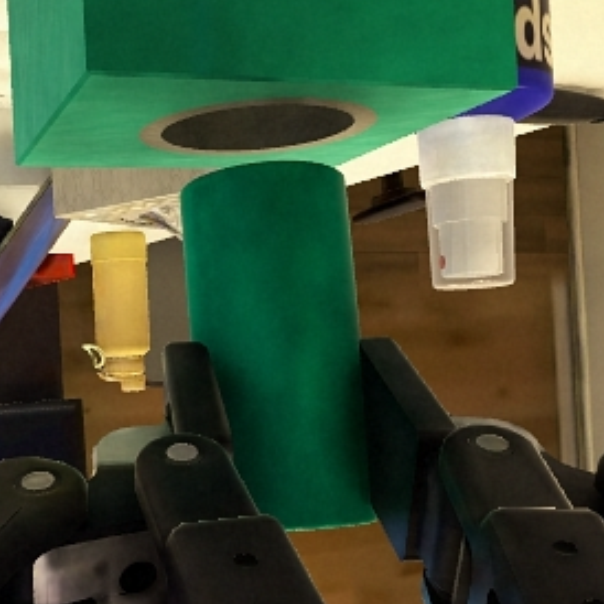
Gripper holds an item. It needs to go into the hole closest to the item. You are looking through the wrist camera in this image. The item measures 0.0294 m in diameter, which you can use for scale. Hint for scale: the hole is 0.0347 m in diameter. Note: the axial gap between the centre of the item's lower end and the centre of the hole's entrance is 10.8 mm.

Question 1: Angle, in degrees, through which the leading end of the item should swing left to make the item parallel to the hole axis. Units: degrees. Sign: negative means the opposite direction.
-2
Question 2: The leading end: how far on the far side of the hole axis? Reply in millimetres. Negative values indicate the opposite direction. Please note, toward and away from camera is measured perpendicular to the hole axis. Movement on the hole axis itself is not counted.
-3.2
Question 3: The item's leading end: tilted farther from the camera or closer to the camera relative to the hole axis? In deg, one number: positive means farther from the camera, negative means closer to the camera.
+7
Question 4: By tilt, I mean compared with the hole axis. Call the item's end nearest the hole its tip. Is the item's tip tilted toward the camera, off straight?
No.
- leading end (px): [261, 186]
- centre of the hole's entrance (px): [256, 129]
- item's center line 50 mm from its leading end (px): [285, 468]
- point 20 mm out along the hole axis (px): [262, 240]
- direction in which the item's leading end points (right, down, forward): [-0.07, -0.99, 0.12]
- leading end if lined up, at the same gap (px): [259, 189]
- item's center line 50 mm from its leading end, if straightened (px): [275, 466]
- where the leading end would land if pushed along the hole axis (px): [258, 125]
